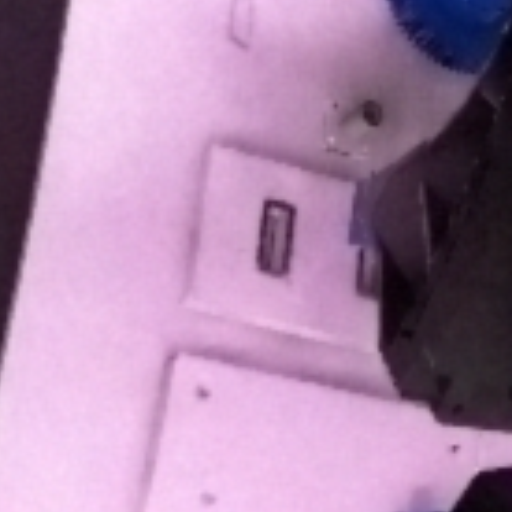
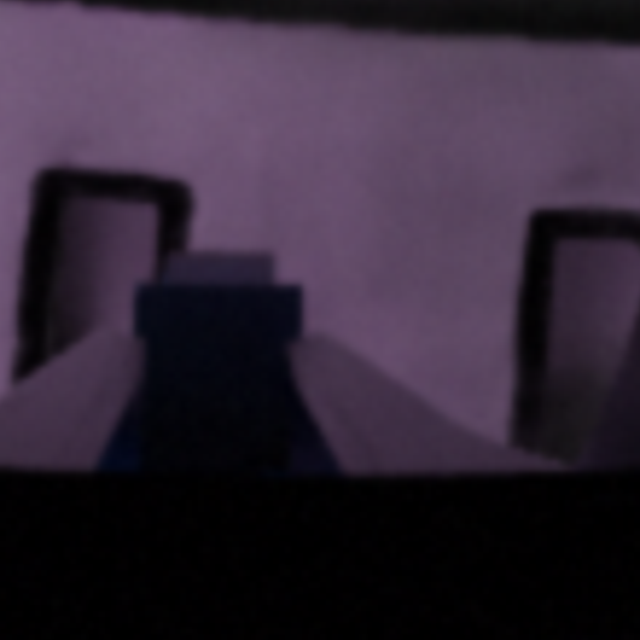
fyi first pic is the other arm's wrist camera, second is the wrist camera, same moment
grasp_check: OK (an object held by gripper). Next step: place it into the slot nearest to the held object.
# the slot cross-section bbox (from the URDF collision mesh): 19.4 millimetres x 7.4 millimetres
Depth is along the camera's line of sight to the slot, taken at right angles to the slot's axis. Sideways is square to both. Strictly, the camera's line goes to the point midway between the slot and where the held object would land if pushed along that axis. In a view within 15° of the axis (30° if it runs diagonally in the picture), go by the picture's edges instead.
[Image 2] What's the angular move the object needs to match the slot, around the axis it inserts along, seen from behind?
4 degrees clockwise
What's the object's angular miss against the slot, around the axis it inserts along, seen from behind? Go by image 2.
4 degrees counterclockwise
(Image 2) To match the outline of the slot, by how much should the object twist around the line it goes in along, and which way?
Clockwise, 4°.
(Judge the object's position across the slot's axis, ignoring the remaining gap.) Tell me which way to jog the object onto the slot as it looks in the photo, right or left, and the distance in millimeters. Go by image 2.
Left, 9.1 millimeters
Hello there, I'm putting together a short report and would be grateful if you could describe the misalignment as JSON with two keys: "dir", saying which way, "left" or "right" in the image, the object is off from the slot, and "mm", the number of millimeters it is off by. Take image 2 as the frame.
{"dir": "right", "mm": 9.1}
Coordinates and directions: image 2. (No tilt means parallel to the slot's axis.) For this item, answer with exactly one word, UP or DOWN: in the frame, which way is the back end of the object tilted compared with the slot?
DOWN
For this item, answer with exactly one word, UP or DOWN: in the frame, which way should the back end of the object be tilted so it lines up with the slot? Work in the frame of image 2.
UP
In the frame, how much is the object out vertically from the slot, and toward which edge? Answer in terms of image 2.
1.2 mm, toward the bottom edge
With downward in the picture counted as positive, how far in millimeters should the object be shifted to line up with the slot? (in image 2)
-1.2 mm
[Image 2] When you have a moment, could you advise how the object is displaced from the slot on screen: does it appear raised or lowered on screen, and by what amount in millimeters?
Lowered, 1.2 mm
